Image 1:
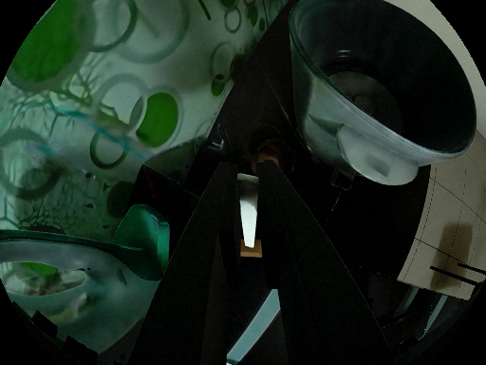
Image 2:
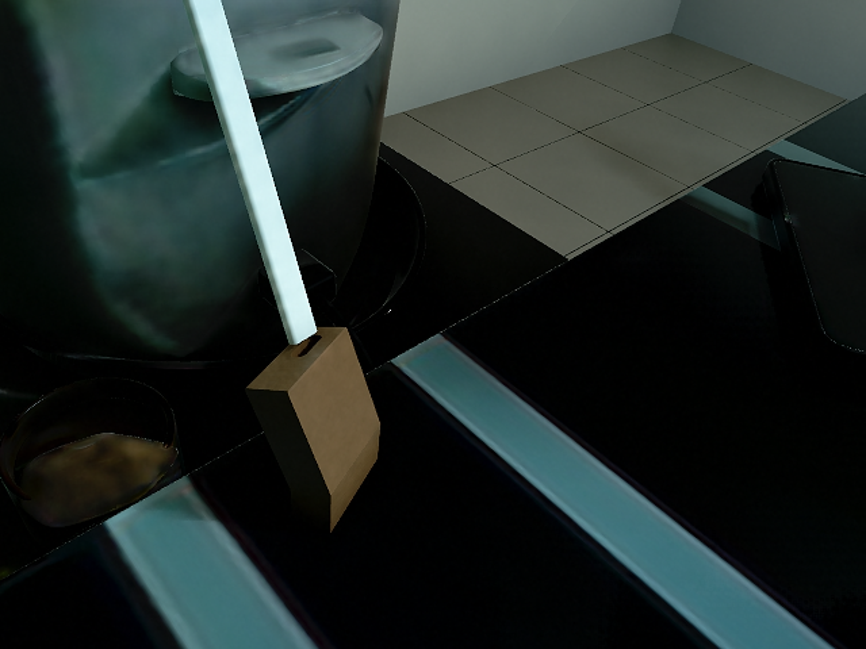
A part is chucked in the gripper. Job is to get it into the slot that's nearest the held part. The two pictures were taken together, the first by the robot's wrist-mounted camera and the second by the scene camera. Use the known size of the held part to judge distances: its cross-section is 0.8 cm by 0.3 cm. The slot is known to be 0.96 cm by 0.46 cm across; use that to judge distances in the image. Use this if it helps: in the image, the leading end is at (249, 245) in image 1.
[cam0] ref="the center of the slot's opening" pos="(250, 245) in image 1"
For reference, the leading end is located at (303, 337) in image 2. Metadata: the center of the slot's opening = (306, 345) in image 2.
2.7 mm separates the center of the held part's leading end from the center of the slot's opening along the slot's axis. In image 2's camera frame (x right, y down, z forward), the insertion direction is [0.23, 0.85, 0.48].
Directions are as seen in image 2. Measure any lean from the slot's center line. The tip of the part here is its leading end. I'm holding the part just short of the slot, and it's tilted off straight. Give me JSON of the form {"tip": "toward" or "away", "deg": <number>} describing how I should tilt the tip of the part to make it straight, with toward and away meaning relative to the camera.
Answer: {"tip": "away", "deg": 6}

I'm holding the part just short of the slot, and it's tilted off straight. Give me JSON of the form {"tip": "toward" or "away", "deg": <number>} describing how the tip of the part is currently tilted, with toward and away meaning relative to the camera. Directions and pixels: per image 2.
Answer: {"tip": "toward", "deg": 6}

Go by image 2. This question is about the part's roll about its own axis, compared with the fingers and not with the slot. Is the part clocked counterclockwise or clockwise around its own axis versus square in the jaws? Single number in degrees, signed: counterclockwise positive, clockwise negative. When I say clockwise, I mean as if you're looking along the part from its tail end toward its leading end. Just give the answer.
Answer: -18

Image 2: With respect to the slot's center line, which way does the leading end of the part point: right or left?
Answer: left

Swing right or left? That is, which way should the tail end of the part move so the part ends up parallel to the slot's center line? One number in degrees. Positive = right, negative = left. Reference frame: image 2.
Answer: -4

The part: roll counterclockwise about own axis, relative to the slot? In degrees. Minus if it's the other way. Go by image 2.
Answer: -11
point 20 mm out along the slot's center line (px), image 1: (247, 240)
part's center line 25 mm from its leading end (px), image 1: (249, 238)
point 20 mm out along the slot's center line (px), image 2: (277, 272)
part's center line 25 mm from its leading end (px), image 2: (273, 237)
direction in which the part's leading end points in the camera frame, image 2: [0.20, 0.90, 0.38]
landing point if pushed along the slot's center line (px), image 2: (306, 346)
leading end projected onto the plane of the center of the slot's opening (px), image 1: (249, 245)
